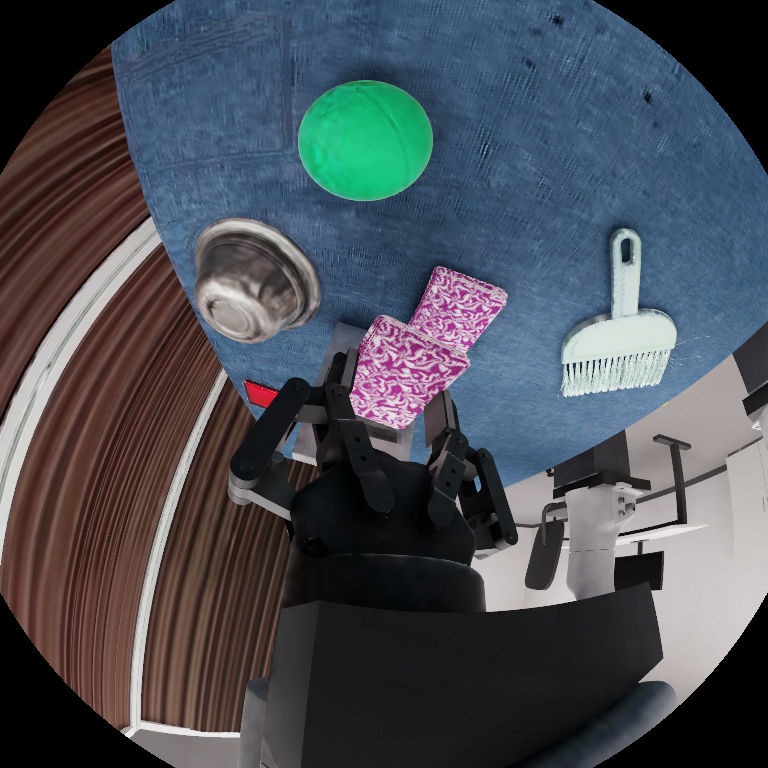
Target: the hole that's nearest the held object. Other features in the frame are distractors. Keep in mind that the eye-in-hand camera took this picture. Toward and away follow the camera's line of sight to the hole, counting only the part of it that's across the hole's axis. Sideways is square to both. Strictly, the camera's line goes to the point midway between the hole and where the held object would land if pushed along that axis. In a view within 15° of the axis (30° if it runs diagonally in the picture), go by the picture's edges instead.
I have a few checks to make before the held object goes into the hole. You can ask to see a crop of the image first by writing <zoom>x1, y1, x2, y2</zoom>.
<zoom>290, 270, 490, 470</zoom>
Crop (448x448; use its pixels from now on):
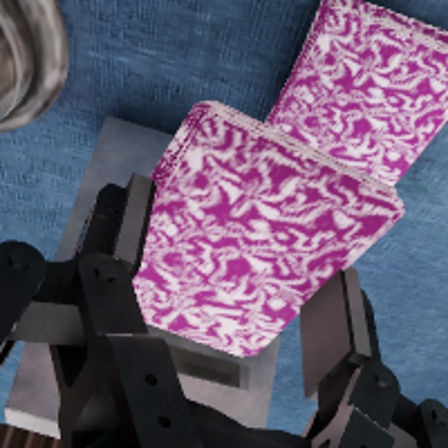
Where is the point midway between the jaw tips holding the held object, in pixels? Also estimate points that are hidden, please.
(233, 249)
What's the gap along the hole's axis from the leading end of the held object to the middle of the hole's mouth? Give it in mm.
15.9 mm
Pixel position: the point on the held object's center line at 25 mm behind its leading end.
(199, 287)
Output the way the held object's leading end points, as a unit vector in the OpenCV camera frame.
[-0.44, 0.55, 0.71]
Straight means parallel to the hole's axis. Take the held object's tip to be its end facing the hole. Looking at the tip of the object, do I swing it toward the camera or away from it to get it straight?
Away
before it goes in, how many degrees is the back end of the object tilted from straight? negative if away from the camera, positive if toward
-12.5°
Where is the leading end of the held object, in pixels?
(167, 325)
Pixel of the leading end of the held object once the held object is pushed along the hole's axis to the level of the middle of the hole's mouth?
(158, 341)
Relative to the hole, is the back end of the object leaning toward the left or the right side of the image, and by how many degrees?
Toward the right side, 7.0 degrees
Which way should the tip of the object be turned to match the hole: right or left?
Right
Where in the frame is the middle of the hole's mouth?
(155, 354)
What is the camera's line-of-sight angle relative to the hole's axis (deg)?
21.8°
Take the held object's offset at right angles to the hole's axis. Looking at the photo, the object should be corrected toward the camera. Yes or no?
Yes
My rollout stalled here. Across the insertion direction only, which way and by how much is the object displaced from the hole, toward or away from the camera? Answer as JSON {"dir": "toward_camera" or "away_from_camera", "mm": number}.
{"dir": "away_from_camera", "mm": 4.9}
